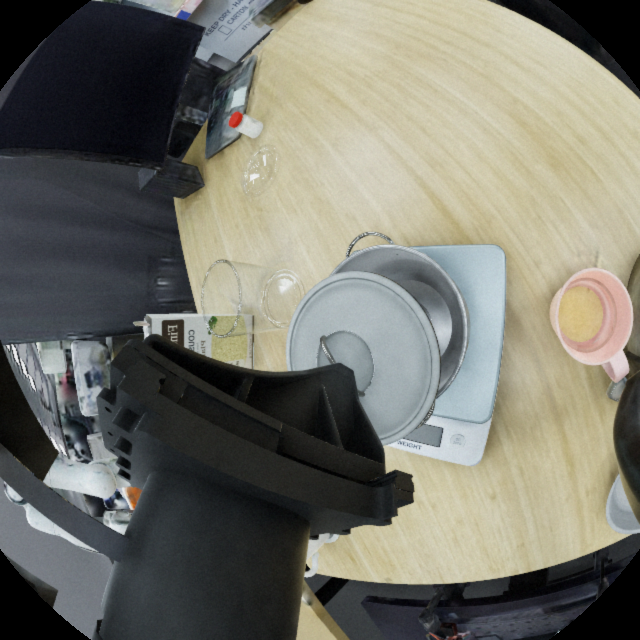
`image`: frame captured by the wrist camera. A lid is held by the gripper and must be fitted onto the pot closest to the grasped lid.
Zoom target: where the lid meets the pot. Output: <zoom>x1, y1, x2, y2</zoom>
<zoom>240, 140, 600, 500</zoom>
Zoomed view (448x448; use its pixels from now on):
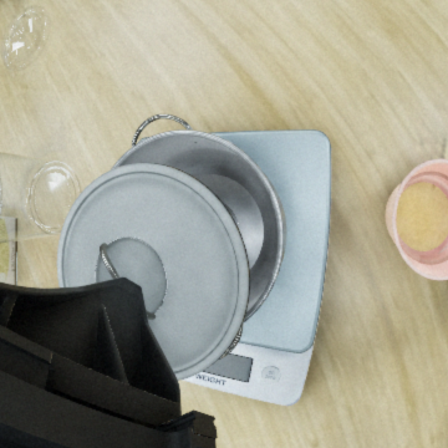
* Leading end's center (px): (140, 276)
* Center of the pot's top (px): (174, 237)
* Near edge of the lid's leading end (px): (247, 249)
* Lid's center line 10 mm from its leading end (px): (130, 279)
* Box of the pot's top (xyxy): [90, 129, 283, 341]
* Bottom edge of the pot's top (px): (200, 341)
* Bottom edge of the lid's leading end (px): (165, 379)
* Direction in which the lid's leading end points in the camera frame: [0.63, -0.04, 0.78]
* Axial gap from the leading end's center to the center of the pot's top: 16.4 mm
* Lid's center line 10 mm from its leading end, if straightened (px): (130, 279)
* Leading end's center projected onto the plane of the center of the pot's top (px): (155, 271)
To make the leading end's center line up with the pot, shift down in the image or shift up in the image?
Up
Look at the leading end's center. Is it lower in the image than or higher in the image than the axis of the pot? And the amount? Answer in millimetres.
Lower, 15.7 mm
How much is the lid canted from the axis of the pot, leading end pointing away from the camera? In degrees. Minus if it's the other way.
-1
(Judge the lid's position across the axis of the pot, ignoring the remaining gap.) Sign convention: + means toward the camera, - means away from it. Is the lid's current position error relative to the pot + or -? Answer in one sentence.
The error is -.
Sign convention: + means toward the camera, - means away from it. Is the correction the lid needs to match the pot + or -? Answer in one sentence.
The correction is +.
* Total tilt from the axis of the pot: 1 degree
